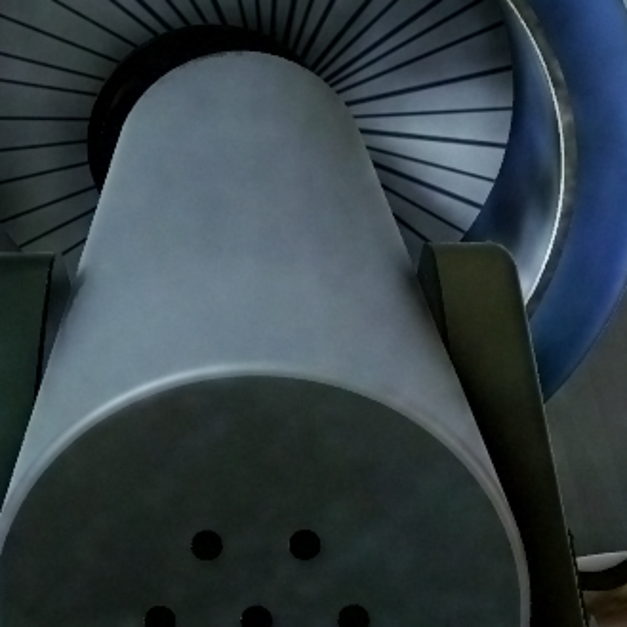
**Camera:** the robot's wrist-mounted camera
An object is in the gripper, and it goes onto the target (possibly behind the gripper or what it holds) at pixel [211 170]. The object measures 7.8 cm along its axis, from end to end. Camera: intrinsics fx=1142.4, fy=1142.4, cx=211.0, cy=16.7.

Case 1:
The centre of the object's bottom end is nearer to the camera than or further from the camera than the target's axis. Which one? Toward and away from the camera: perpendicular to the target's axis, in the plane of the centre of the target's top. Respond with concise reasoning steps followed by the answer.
Leading end at [240, 174], target at [211, 170]
Gap along the axis ≈ 3.2 mm
Pushed straight on, it lands at [239, 163]
Its miss has a component of 7.6 px nearer to the camera
Scale that way ≈ 7.14 px/mm
Offset = 7.6 / 7.14 = 1.1 mm
Answer: nearer

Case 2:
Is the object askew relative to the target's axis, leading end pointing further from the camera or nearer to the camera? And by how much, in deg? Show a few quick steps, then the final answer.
Leading end at [240, 174]
50 mm back along its center line: [247, 373]
If it were straight, that would be at [242, 445]
The difference has a component of 67.8 px nearer to the camera
At about 10.25 px/mm, that's 67.8 / 10.25 = 6.6 mm
Its back end leans asin(6.6 / 50) = 8° that way, so its leading end points further from the camera
Answer: 8 degrees further

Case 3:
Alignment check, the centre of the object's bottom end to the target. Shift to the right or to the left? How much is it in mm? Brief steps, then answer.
Leading end at [240, 174], target at [211, 170]
Gap along the axis ≈ 3.2 mm
Pushed straight on, it lands at [239, 163]
Its miss has a component of 28.1 px to the right
Scale that way ≈ 7.88 px/mm
Offset = 28.1 / 7.88 = 3.6 mm
Answer: 3.6 mm left

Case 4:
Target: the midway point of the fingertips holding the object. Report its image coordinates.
[248, 293]

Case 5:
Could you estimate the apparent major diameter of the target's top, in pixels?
233

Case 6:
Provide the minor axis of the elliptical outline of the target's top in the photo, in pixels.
208

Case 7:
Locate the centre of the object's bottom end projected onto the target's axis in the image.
[211, 181]

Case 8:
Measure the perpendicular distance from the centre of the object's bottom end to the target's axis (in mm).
3.7
